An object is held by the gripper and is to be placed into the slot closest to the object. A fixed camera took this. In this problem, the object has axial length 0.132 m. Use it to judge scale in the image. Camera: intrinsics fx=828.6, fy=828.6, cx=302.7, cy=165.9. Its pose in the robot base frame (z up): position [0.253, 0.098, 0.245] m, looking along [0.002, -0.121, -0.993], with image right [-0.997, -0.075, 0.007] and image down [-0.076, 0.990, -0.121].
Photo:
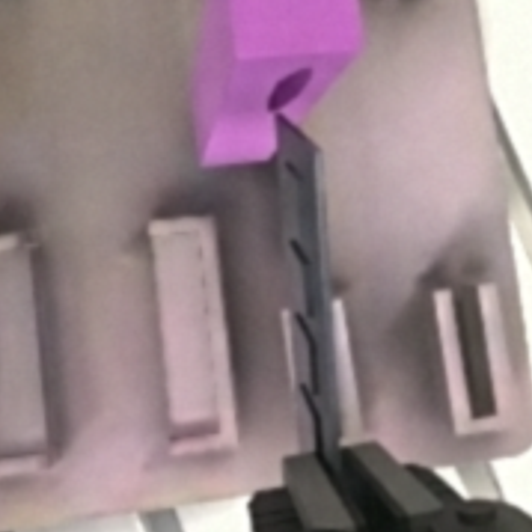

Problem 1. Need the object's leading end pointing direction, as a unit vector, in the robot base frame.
[0.13, -0.92, 0.37]
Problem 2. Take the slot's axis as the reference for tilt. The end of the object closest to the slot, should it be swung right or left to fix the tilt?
It should be swung left.
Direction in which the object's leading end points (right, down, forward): [-0.06, -0.96, -0.26]
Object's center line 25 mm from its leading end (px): (305, 277)
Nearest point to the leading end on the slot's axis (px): (292, 136)
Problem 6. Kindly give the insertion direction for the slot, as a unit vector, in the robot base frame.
[0.20, -0.98, 0.00]
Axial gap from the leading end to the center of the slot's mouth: 8 mm
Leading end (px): (296, 130)
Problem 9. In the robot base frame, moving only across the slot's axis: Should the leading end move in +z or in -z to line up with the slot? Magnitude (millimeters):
Can't tell exactly from this view: somewhere between 15 mm -z and 4 mm -z. A closer look or another angle would help.
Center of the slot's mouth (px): (286, 92)
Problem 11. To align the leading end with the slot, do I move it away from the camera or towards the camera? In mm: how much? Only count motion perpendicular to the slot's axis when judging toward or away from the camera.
Hard to tell from this view: somewhere between 4 mm away and 15 mm away. A closer look or another angle would help.
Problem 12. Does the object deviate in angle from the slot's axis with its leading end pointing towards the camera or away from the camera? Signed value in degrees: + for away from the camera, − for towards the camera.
-22
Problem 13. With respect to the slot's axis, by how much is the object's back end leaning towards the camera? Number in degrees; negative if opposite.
-22
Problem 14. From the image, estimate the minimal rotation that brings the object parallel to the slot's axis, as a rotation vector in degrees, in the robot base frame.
[22, 4, 3]
